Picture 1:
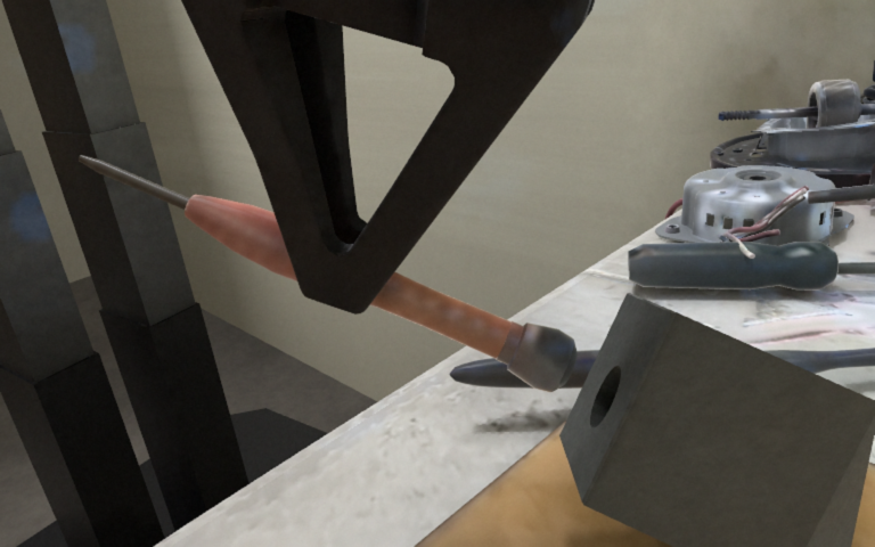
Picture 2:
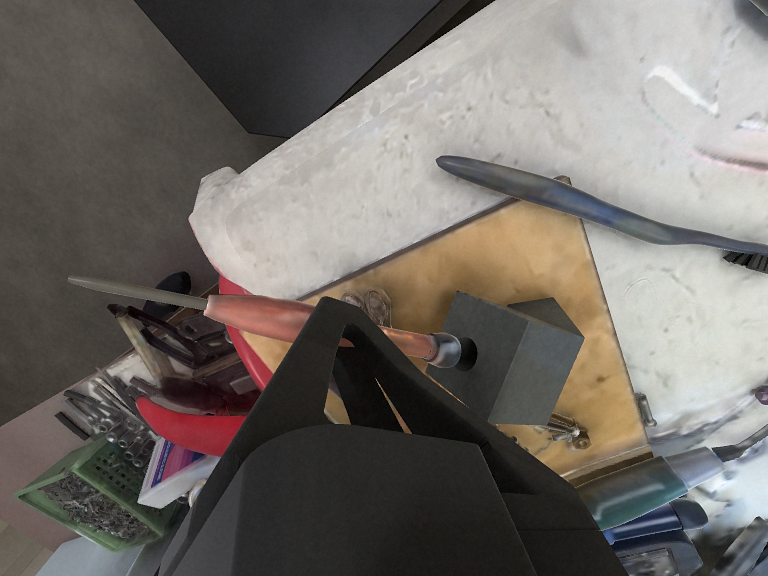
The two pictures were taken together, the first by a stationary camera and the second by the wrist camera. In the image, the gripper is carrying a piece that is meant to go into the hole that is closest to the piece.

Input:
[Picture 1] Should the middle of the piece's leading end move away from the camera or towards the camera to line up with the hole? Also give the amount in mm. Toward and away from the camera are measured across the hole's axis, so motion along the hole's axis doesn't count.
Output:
0 mm

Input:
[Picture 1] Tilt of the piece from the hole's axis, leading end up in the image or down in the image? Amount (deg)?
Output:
up, 1°

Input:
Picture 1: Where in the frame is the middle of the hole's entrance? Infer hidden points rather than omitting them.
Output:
x=605, y=396

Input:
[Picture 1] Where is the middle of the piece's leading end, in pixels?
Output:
x=569, y=368

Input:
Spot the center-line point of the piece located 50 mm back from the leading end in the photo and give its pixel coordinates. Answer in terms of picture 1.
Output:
x=360, y=278

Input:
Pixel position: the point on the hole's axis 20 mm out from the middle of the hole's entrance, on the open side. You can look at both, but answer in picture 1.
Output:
x=520, y=358

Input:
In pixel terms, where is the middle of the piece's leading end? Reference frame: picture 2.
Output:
x=452, y=352

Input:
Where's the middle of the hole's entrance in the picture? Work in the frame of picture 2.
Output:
x=463, y=354

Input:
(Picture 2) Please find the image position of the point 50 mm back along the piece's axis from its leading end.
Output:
x=344, y=331

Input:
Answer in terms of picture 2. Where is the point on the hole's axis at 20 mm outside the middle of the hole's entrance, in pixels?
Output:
x=429, y=347

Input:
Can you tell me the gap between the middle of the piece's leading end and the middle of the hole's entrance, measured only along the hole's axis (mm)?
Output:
9 mm

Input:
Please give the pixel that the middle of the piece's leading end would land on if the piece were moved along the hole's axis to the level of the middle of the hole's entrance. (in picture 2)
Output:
x=468, y=354

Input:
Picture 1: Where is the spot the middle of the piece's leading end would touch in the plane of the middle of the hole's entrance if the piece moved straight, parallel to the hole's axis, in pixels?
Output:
x=609, y=386

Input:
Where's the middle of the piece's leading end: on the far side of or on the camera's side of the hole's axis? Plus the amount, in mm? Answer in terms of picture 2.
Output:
camera's side, 2 mm

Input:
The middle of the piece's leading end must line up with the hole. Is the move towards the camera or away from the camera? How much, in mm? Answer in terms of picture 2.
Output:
away, 2 mm
